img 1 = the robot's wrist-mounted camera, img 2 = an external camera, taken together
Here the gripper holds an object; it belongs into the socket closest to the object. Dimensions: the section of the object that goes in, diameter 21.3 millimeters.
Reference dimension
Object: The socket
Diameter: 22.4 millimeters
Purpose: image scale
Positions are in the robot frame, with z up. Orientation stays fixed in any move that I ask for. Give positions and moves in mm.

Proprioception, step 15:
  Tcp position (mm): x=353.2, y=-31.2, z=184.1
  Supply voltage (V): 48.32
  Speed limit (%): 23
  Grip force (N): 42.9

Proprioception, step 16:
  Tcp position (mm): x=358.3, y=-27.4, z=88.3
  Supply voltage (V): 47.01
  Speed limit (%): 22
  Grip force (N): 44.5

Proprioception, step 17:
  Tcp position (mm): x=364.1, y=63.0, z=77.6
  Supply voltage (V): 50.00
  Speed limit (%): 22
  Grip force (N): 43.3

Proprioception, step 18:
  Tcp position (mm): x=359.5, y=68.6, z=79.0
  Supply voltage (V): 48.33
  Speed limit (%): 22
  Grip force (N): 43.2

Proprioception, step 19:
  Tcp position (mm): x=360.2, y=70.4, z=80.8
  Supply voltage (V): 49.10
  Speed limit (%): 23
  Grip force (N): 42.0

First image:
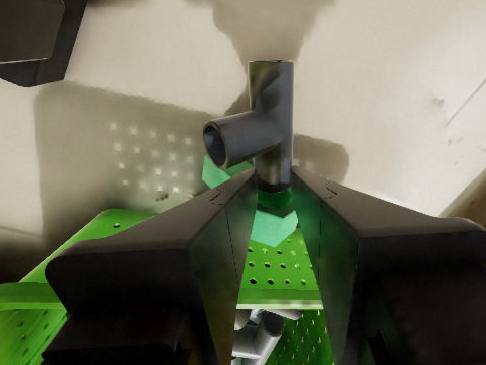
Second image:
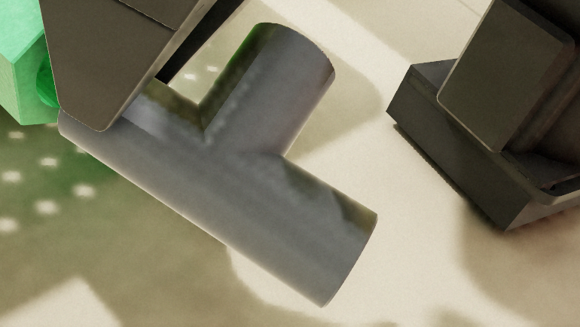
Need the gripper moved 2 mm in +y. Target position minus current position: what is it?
x=0.0, y=2.0, z=0.0
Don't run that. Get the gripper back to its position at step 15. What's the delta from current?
x=-7.0, y=-101.6, z=103.3
